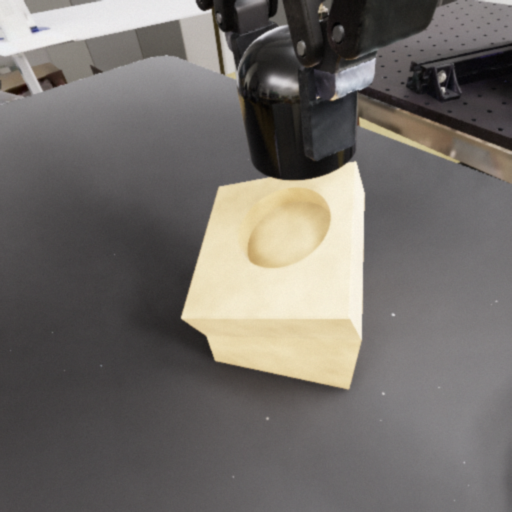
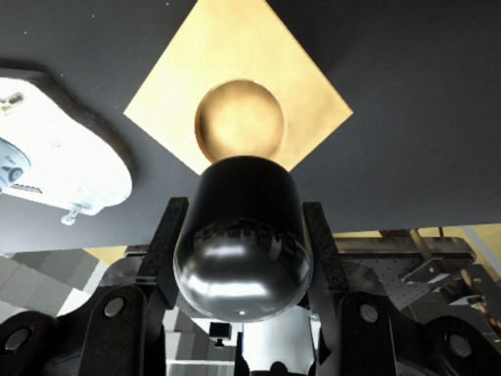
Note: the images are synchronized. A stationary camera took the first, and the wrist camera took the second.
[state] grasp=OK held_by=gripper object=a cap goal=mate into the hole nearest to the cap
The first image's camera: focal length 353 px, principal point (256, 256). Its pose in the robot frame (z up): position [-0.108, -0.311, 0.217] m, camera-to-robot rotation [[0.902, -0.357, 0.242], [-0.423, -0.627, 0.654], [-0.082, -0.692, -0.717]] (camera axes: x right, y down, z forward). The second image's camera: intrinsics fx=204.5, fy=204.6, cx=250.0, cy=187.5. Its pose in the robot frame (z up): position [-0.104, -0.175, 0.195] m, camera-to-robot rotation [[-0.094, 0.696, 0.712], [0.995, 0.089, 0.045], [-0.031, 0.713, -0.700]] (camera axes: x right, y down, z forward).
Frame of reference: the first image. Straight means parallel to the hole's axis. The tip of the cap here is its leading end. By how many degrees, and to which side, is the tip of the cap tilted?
14.8° to the left
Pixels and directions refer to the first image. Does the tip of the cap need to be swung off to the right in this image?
Yes.
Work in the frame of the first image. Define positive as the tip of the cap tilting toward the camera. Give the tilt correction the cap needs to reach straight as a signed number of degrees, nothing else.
-3.7
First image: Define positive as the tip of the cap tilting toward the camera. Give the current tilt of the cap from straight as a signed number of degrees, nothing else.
3.7
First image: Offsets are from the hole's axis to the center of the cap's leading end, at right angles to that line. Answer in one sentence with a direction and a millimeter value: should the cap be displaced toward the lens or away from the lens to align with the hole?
It should be displaced 12.4 mm toward the lens.
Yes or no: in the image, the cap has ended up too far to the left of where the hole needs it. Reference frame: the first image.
No
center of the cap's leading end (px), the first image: (302, 148)
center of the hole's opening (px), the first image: (282, 225)
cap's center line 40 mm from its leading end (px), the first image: (294, 64)
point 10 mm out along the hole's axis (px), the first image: (275, 214)
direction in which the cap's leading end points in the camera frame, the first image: [0.18, 0.65, 0.73]
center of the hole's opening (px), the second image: (241, 130)
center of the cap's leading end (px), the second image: (246, 200)
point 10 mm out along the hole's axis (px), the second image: (240, 133)
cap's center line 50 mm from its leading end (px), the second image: (241, 304)
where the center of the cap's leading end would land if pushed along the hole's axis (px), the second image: (247, 178)
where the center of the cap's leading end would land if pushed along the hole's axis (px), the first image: (318, 188)
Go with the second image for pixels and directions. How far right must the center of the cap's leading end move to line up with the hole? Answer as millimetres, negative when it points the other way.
-6.2
